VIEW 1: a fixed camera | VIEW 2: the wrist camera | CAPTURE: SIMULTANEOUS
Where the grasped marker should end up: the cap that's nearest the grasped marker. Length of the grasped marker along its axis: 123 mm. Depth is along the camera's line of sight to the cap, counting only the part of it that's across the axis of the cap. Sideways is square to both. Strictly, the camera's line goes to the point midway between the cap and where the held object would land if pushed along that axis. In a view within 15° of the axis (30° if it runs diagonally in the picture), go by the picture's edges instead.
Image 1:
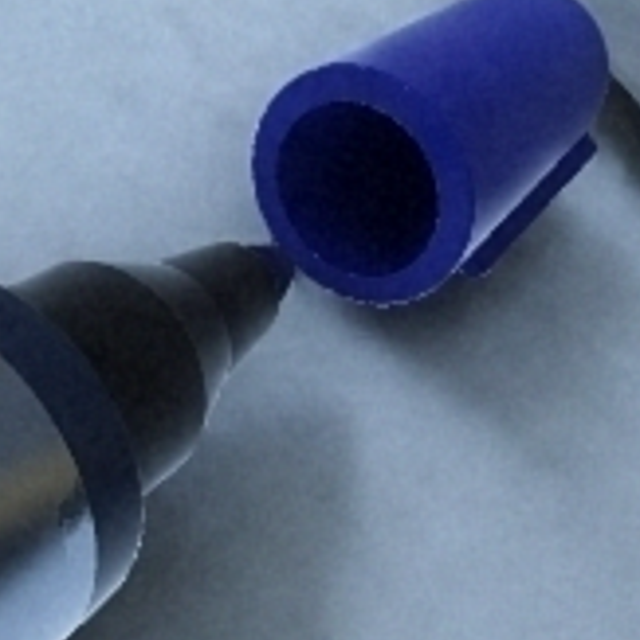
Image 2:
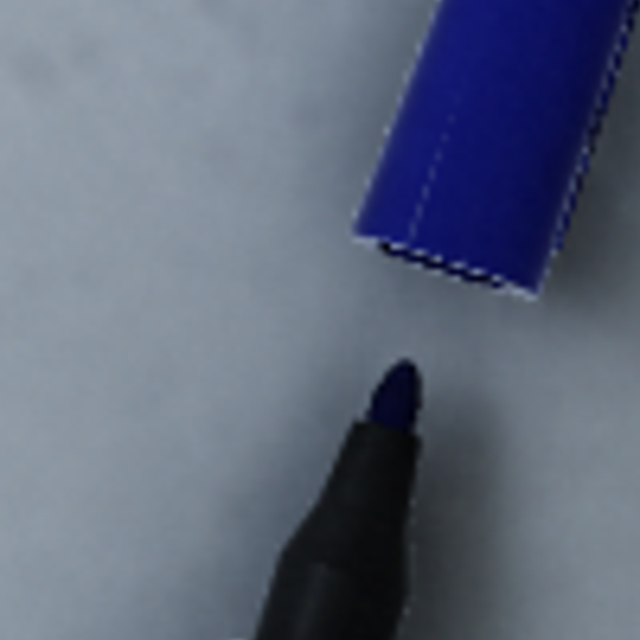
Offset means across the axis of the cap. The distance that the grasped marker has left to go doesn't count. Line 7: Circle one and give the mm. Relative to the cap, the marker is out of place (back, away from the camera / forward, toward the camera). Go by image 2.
Back, away from the camera, 2 mm

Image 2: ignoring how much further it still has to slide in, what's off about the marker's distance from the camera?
it's too far

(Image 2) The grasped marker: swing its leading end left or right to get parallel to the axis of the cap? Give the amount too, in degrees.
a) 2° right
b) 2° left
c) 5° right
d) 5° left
a

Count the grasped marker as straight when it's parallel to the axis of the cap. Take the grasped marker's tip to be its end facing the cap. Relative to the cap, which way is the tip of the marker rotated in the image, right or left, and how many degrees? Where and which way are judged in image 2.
Left, 2 degrees

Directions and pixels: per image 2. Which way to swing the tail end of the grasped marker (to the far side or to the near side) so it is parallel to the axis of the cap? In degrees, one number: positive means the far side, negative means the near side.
7

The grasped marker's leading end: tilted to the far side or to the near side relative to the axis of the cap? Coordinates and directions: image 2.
Far side
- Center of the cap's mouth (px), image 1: [354, 192]
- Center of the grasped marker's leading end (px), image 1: [284, 259]
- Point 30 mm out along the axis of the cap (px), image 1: [91, 382]
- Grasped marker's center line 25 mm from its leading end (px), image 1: [57, 403]
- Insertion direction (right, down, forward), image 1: [0.53, -0.49, 0.69]
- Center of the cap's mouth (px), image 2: [442, 266]
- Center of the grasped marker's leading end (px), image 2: [409, 359]
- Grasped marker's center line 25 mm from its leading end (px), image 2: [332, 613]
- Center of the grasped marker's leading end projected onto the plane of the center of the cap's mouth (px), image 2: [441, 267]
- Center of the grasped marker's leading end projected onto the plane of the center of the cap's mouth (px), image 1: [348, 212]

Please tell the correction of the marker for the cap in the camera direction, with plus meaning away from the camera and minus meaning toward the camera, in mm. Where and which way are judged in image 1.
-1 mm

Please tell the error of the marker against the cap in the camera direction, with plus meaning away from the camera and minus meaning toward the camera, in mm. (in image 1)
+1 mm
